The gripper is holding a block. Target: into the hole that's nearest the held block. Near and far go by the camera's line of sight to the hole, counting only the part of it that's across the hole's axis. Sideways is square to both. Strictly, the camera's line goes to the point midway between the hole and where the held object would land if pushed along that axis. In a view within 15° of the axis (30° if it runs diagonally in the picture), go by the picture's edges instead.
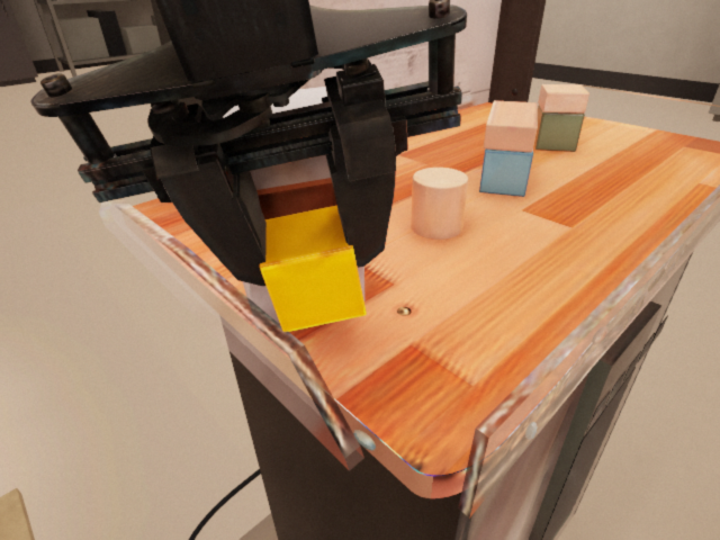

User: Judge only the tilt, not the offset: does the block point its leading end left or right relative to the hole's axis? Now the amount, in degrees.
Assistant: right, 13°
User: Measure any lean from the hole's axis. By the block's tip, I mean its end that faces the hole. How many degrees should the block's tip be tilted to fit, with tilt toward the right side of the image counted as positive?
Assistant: -13°
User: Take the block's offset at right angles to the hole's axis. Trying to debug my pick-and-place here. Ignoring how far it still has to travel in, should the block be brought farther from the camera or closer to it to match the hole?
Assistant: Closer
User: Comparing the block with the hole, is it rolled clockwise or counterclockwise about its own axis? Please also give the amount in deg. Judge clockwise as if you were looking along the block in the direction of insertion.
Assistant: counterclockwise, 8°
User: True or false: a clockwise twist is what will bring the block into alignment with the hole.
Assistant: True
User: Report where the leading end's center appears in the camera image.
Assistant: (311, 244)
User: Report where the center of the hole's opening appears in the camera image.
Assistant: (306, 229)
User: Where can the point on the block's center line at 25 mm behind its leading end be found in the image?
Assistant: (316, 287)
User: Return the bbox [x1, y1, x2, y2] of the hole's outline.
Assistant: [255, 180, 348, 276]
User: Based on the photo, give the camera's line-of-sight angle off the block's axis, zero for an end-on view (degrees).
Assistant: 34°
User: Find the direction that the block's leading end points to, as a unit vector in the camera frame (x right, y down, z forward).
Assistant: [-0.15, -0.60, 0.78]
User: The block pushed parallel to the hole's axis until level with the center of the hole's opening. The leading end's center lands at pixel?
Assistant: (307, 238)
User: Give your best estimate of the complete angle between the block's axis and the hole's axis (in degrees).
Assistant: 13°
